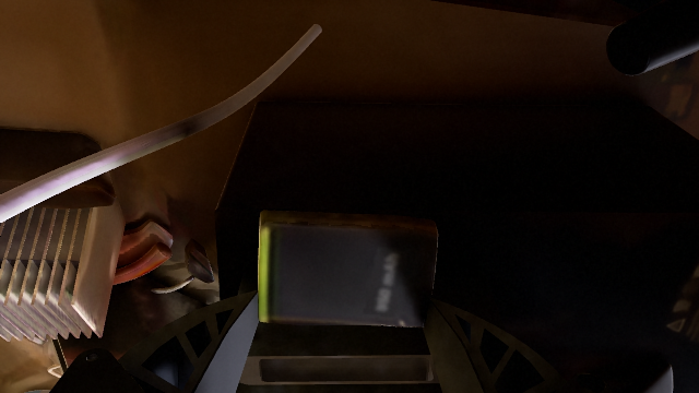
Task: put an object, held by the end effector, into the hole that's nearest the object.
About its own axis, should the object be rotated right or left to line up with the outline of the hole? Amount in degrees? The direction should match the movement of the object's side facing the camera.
1 degree right

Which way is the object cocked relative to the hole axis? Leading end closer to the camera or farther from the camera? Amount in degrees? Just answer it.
8 degrees closer

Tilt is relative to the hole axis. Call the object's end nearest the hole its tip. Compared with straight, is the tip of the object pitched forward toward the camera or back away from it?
The tip is pitched forward toward the camera.

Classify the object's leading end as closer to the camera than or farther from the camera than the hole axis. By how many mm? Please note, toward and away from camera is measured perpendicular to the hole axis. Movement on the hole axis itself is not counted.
0 mm

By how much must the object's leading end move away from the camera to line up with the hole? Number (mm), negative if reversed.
0

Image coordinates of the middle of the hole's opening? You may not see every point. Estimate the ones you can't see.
(344, 369)

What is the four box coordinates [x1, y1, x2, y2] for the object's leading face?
[269, 317, 425, 328]

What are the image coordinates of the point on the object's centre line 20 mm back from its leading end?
(344, 270)

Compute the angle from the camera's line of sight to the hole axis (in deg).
42

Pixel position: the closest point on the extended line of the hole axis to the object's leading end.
(344, 323)

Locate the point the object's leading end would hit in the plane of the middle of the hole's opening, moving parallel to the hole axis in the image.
(344, 369)
